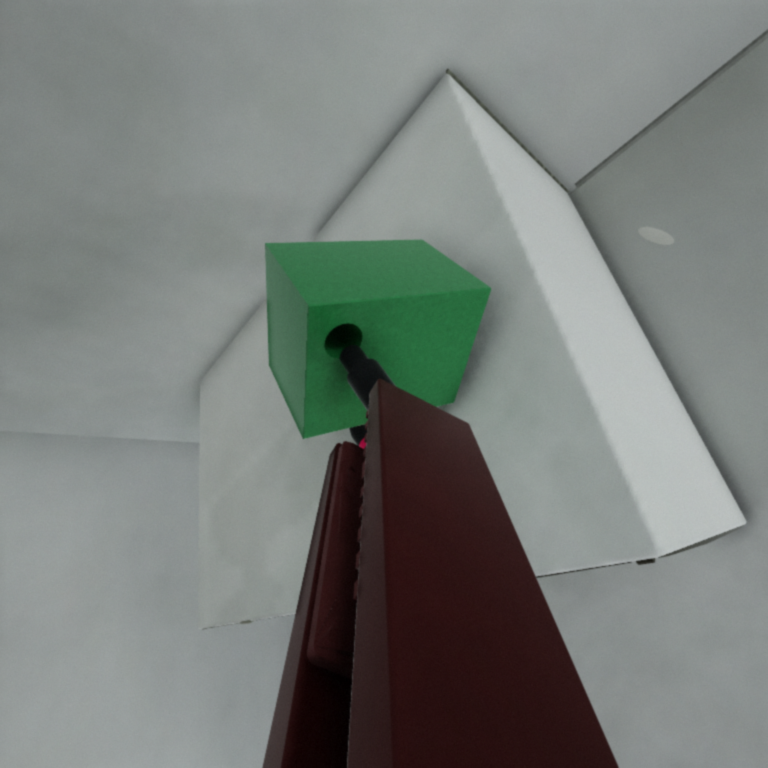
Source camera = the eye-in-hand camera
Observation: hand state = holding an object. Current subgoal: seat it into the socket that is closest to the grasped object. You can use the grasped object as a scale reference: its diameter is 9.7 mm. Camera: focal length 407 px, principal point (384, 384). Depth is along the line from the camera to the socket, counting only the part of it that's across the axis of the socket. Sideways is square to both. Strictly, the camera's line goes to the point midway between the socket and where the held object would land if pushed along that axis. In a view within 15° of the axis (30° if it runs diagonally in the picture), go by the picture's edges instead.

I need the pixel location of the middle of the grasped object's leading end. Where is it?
(350, 355)

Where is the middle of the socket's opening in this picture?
(343, 341)

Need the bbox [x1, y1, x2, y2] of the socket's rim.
[324, 323, 362, 358]

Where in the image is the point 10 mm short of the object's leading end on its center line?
(365, 376)

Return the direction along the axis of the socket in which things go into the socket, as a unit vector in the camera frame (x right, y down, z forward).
[-0.45, -0.60, 0.67]

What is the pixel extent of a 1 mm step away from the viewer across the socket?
2.8

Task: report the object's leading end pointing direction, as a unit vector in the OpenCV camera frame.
[-0.44, -0.59, 0.67]

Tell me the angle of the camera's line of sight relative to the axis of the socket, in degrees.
40

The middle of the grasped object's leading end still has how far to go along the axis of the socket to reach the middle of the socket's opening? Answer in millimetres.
2 mm

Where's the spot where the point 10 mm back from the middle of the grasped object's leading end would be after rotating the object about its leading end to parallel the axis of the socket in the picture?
(365, 376)

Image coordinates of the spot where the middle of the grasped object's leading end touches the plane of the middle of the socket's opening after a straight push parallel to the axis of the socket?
(348, 351)

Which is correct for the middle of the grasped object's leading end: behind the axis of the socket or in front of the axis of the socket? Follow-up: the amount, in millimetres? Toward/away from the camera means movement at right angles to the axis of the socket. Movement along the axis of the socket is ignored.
4 mm behind

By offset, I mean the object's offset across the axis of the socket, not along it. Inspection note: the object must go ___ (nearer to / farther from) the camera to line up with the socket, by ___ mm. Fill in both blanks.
Nearer to, 4 mm
